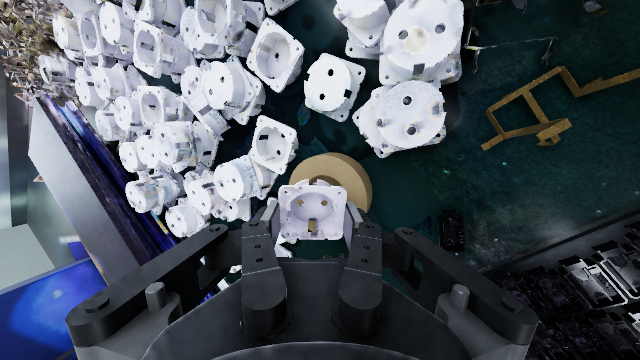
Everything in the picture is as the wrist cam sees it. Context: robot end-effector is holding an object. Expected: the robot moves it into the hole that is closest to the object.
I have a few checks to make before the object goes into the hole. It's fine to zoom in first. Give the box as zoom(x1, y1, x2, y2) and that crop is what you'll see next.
zoom(260, 120, 380, 240)
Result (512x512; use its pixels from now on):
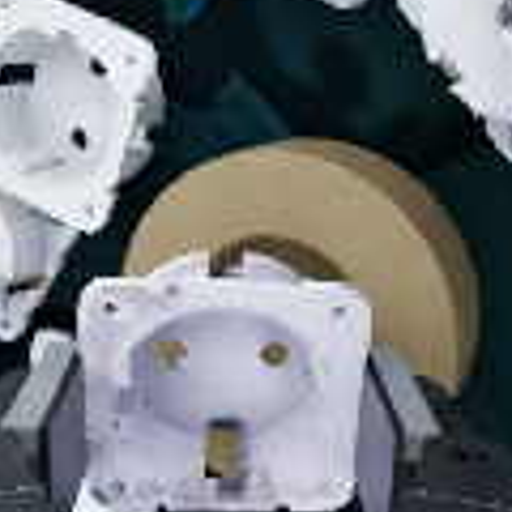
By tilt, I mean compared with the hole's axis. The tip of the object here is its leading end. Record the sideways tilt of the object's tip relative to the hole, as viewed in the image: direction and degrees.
Left, 25°
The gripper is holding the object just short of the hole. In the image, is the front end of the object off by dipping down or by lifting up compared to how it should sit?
up
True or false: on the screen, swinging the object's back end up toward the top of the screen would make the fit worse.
False
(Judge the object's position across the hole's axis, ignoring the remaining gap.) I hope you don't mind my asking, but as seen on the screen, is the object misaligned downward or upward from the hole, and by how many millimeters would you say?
Upward, 4.0 mm
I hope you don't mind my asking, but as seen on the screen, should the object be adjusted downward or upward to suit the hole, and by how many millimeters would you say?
Downward, 4.0 mm
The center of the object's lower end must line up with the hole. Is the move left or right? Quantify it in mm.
0.3 mm right
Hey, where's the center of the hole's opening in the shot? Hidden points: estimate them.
(274, 332)
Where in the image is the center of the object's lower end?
(223, 349)
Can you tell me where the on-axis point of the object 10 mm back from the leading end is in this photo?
(223, 377)
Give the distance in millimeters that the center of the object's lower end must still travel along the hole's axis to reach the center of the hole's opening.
23.7 mm
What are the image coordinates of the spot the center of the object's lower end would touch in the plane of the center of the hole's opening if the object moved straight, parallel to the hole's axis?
(272, 314)
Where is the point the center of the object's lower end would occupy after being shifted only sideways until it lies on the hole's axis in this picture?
(225, 369)
